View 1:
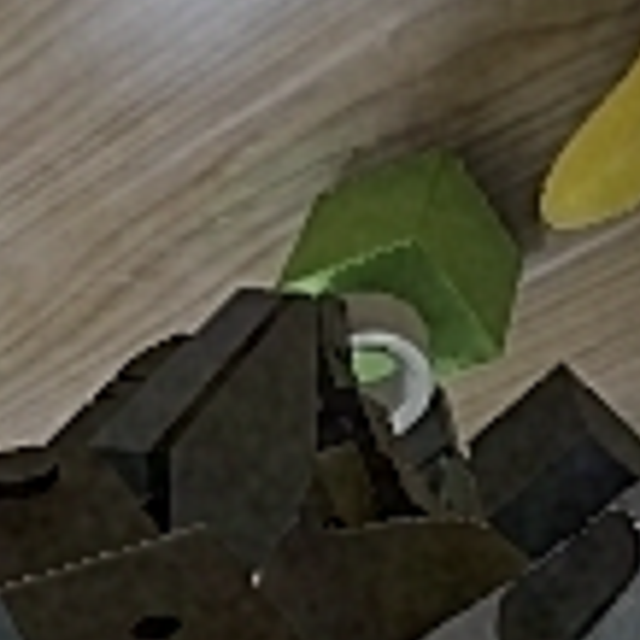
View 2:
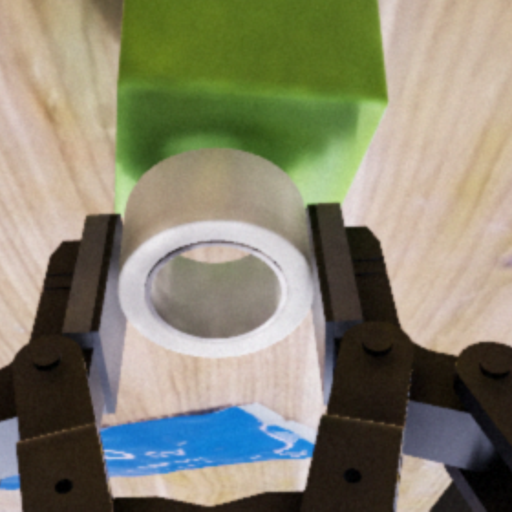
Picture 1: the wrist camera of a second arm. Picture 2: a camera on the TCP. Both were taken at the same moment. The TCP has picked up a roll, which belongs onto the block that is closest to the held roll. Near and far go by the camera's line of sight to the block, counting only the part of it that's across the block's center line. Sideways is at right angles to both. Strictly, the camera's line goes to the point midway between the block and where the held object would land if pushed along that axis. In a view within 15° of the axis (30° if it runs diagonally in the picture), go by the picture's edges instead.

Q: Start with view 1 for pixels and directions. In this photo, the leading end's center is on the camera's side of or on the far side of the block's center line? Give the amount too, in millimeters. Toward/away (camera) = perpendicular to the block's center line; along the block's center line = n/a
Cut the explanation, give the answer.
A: Camera's side, 1 mm
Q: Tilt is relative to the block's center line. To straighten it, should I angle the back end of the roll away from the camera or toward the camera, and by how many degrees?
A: Away from the camera, 15 degrees
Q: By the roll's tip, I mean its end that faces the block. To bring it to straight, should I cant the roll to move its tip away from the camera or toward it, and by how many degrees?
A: Tip toward the camera, 15°
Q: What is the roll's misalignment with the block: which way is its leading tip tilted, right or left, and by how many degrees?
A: Left, 13 degrees
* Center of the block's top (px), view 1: (388, 327)
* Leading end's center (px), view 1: (362, 346)
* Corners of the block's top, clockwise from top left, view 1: (269, 293), (415, 239), (504, 360), (363, 407)
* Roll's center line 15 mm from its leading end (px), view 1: (364, 373)
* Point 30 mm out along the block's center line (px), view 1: (365, 396)
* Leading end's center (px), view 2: (215, 219)
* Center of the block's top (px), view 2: (238, 167)
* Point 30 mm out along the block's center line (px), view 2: (238, 289)
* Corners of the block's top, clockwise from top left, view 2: (116, 83), (392, 104), (332, 232), (113, 218)
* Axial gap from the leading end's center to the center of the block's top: 12 mm
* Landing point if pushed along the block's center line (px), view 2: (215, 173)
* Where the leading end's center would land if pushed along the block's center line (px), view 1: (371, 320)
